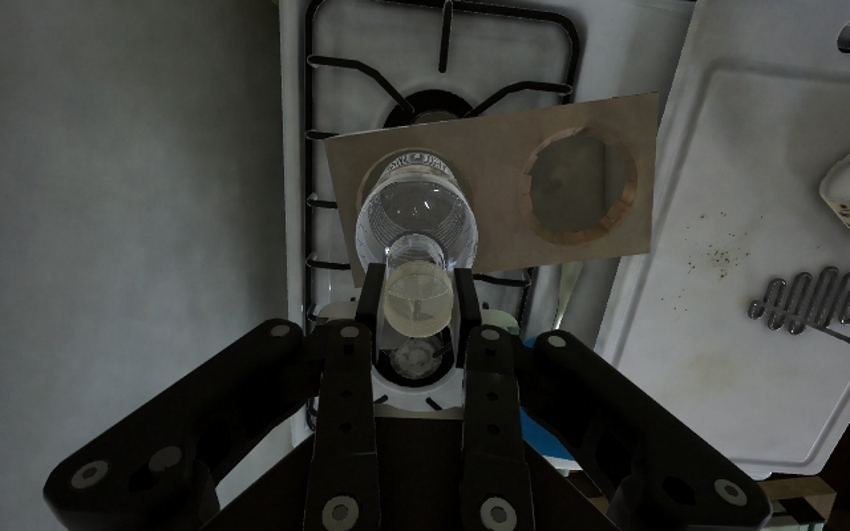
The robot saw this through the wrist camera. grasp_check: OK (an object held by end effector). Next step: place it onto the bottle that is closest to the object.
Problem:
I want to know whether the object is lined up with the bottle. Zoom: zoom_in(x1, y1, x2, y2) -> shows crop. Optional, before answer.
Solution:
zoom_in(350, 220, 490, 360)
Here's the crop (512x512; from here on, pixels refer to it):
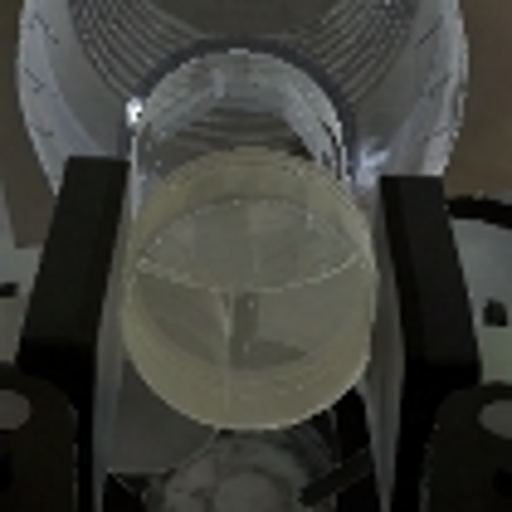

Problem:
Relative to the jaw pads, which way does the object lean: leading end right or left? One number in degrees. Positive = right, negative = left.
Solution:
0

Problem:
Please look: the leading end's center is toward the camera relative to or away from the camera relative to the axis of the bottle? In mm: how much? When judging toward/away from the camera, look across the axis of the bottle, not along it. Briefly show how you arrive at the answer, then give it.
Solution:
Leading end at (249, 267), bottle at (237, 187)
Gap along the axis ≈ 4.3 mm
Pushed straight on, it lands at (250, 251)
Its miss has a component of 64.3 px away from the camera
Scale that way ≈ 8.33 px/mm
Offset = 64.3 / 8.33 = 7.7 mm
Final answer: away, 7.7 mm

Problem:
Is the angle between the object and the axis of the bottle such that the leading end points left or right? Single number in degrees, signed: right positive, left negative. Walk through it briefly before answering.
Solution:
Leading end at (249, 267)
10 mm back along its center line: (250, 305)
If it were straight, that would be at (249, 307)
The difference has a component of 0.9 px right
At about 9.74 px/mm, that's 0.9 / 9.74 = 0.1 mm
Its back end leans asin(0.1 / 10) = 1° that way, so its leading end points left
Final answer: -1
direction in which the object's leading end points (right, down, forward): [-0.02, -0.32, 0.95]
